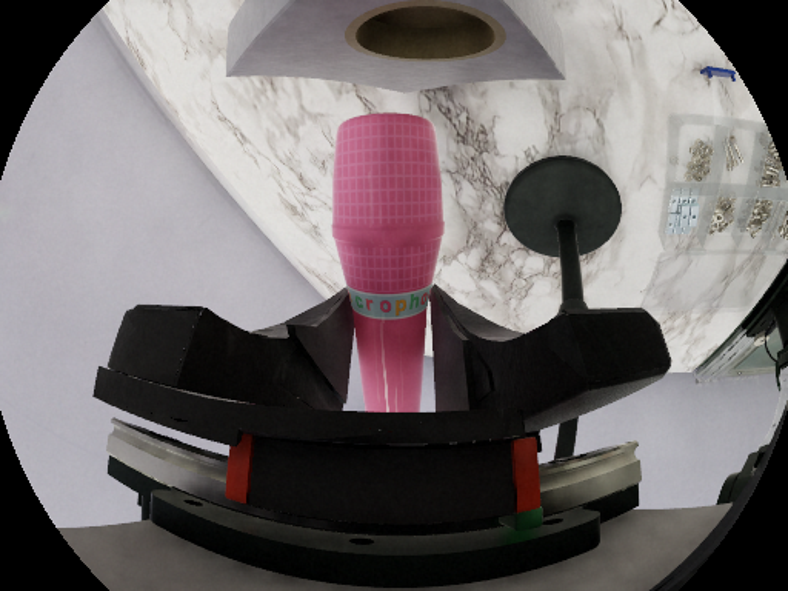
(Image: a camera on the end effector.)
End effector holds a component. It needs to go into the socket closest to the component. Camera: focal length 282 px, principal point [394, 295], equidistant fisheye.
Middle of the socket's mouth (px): [425, 37]
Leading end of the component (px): [385, 122]
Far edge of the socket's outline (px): [421, 59]
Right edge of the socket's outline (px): [492, 43]
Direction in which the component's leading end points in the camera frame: [-0.02, -0.92, -0.38]
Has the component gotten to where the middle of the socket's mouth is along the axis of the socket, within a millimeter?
No
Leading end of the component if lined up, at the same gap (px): [427, 109]
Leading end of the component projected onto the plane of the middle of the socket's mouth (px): [384, 65]
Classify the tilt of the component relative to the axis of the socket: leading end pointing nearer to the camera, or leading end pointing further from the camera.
Further
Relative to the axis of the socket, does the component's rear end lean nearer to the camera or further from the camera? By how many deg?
Nearer, 4 degrees
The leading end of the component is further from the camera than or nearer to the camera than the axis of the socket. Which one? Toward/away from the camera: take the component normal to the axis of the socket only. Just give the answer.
Further
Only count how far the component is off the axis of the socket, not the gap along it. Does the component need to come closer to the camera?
Yes.
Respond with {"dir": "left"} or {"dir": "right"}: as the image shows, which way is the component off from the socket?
{"dir": "left"}
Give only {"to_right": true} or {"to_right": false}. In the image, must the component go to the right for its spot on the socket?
{"to_right": true}
